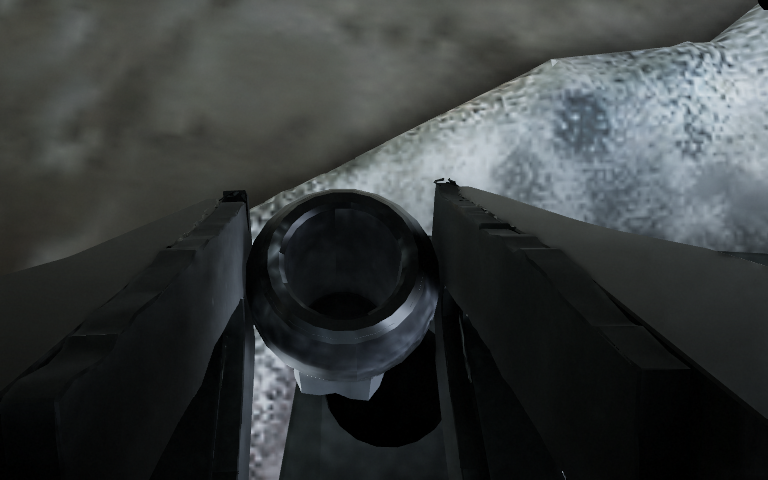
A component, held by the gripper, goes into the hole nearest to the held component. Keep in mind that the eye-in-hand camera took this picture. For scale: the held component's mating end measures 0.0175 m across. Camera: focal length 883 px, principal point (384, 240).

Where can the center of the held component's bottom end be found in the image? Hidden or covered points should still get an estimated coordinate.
(342, 342)
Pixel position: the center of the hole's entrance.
(388, 379)
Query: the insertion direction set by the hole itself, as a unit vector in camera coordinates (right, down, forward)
[-0.04, 0.25, 0.97]
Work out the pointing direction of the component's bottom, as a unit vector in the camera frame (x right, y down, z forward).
[-0.05, 0.42, 0.91]
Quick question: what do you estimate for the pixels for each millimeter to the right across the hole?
7.1
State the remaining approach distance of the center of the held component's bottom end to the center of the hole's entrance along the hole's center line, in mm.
Unclear when looking along the axis: about 0 to 12 mm. A side view would settle it.
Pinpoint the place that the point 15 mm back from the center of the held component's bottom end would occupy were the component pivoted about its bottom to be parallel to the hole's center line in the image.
(341, 325)
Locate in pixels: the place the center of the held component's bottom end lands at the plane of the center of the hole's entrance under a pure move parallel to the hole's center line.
(342, 349)
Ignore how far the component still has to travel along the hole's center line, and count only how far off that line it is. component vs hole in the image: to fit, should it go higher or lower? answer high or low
low
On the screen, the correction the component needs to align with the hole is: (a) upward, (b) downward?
(b) downward
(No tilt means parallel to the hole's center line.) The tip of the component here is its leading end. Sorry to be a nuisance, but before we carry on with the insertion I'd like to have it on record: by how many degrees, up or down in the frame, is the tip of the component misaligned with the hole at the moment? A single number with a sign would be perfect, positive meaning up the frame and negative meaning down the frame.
-10.1°
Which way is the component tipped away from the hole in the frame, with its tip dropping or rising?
dropping
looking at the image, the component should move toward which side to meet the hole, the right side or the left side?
the right side
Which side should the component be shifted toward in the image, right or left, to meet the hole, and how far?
Right, 6.5 mm
